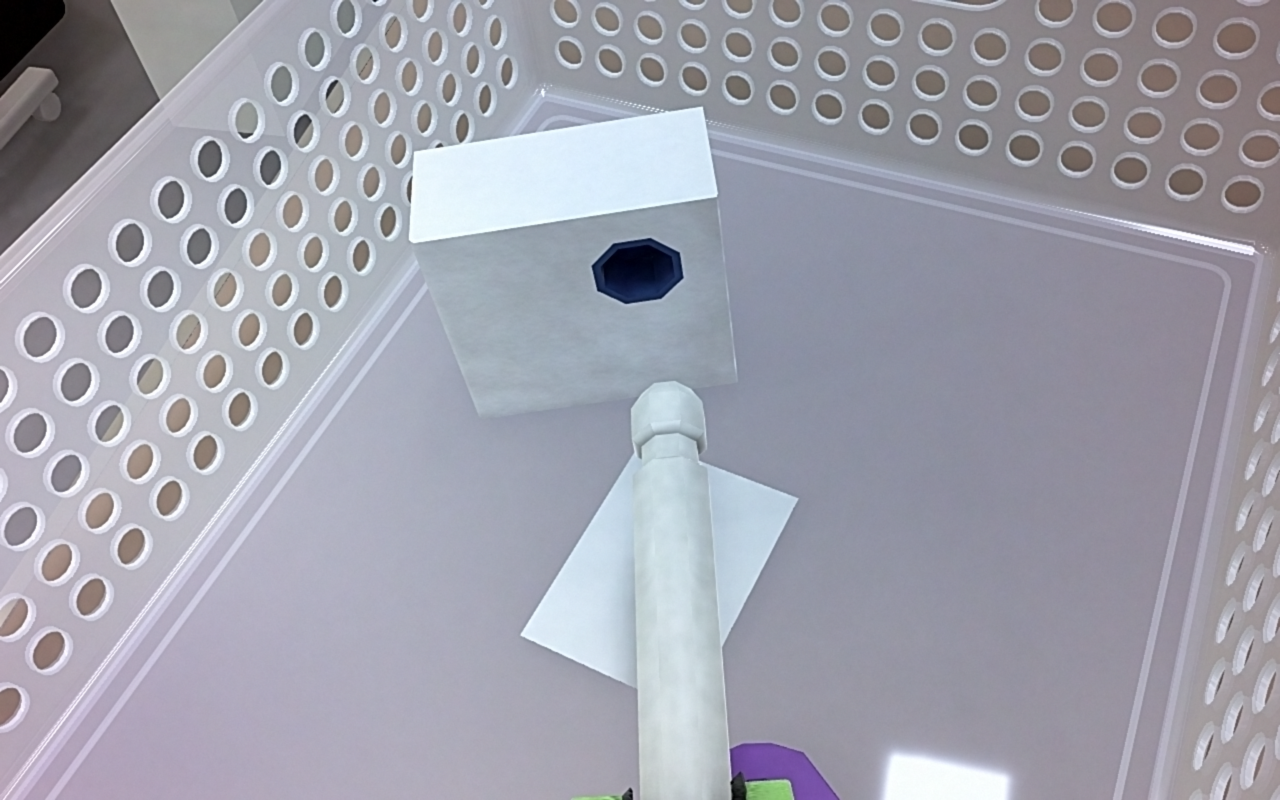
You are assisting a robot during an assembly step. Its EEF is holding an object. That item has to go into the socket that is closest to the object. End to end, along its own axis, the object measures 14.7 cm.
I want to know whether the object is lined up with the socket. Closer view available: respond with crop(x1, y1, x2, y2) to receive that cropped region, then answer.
crop(410, 80, 920, 590)
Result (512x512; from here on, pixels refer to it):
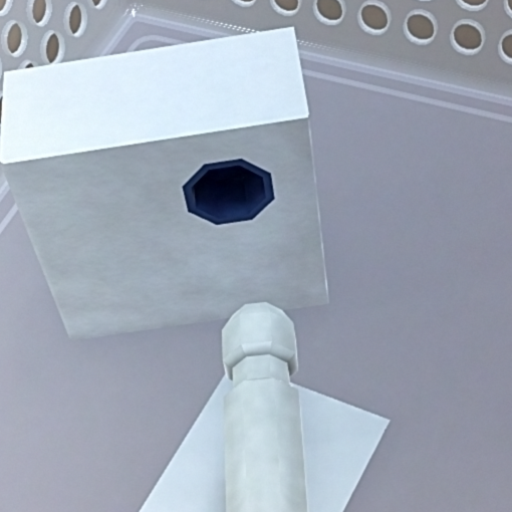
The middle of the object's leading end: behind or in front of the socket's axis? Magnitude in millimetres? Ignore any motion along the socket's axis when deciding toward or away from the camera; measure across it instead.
4.9 mm in front
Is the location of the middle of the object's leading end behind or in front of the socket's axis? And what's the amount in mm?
4.9 mm in front
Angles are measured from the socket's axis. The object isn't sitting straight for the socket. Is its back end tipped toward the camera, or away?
Toward
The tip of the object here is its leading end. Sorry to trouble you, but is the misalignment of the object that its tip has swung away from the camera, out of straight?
Yes
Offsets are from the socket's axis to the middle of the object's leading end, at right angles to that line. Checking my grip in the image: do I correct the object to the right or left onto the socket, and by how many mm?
Left, 2.8 mm
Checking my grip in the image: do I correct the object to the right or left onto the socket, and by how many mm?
Left, 2.8 mm
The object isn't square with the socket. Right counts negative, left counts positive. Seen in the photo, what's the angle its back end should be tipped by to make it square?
-3°
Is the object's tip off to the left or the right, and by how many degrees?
The right, 3°
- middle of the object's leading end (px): [258, 317]
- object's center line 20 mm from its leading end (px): [263, 413]
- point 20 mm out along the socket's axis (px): [237, 272]
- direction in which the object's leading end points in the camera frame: [-0.02, -0.77, 0.64]
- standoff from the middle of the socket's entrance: 34.7 mm
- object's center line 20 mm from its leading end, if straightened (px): [269, 415]
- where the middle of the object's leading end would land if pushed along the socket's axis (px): [241, 173]
